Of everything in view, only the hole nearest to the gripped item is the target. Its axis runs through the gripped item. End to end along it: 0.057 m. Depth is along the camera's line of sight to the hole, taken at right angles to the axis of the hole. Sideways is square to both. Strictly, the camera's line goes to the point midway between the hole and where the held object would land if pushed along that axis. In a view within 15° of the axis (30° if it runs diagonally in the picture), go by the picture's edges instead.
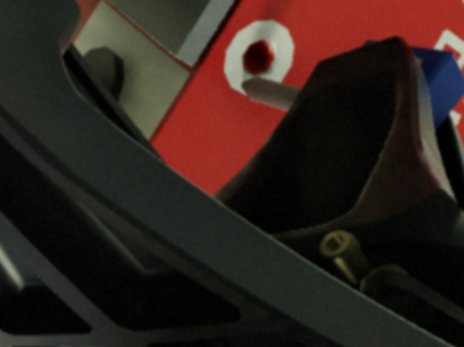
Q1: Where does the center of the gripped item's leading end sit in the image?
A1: [244, 84]

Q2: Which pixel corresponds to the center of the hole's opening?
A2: [259, 58]

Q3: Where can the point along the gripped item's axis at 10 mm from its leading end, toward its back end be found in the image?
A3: [268, 92]

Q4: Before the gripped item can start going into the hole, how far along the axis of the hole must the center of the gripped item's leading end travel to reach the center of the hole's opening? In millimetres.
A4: 1 mm

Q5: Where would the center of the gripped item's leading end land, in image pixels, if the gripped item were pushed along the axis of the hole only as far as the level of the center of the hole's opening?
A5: [242, 83]

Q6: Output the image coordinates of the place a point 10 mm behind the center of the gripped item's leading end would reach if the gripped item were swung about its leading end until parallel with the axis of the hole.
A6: [265, 100]

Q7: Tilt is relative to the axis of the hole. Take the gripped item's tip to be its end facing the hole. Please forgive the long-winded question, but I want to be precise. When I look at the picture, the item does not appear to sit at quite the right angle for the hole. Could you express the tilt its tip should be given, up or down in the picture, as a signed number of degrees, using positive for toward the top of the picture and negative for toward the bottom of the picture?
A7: +11°

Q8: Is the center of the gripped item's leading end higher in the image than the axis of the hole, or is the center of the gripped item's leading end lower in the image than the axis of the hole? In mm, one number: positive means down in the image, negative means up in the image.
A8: 8

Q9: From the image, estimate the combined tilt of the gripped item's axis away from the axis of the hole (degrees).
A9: 12
